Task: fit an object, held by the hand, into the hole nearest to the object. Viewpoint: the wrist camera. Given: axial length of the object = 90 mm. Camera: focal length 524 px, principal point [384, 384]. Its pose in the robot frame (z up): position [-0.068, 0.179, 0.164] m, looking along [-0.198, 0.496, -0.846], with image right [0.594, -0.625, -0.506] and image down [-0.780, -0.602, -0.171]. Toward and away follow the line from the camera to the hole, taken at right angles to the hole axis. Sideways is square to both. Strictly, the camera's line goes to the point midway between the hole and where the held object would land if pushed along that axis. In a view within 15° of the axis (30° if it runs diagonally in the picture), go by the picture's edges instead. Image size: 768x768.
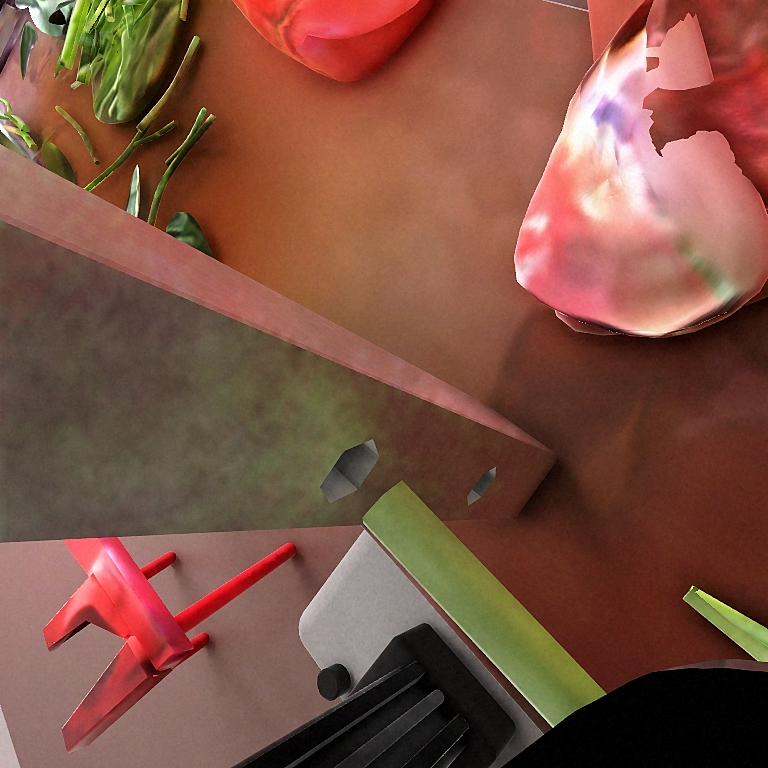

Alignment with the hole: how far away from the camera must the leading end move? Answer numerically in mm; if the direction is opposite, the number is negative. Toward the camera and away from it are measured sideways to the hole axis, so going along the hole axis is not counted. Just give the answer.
-0.3
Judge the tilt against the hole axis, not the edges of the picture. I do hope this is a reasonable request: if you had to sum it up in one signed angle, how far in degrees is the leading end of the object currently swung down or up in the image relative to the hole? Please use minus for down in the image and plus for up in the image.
+5°
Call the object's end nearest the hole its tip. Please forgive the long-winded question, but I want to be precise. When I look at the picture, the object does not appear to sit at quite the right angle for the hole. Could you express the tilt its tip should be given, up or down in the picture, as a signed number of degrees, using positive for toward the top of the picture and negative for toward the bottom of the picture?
-5°
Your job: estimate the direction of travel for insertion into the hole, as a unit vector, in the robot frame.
[-0.10, 1.00, 0.00]
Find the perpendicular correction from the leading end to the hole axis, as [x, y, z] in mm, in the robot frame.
[0.2, 0.0, 0.2]
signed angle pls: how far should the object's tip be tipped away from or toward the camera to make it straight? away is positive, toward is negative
+15°
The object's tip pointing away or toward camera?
toward
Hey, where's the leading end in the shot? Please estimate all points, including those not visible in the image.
[381, 501]
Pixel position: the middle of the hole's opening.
[351, 471]
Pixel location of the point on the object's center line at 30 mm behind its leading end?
[558, 697]
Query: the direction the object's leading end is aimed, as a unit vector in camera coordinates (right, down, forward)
[-0.67, -0.68, 0.29]
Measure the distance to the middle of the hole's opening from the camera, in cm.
7.3 cm
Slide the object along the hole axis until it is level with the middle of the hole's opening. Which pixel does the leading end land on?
[351, 472]
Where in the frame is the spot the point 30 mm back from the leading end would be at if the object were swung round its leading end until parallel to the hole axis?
[582, 690]
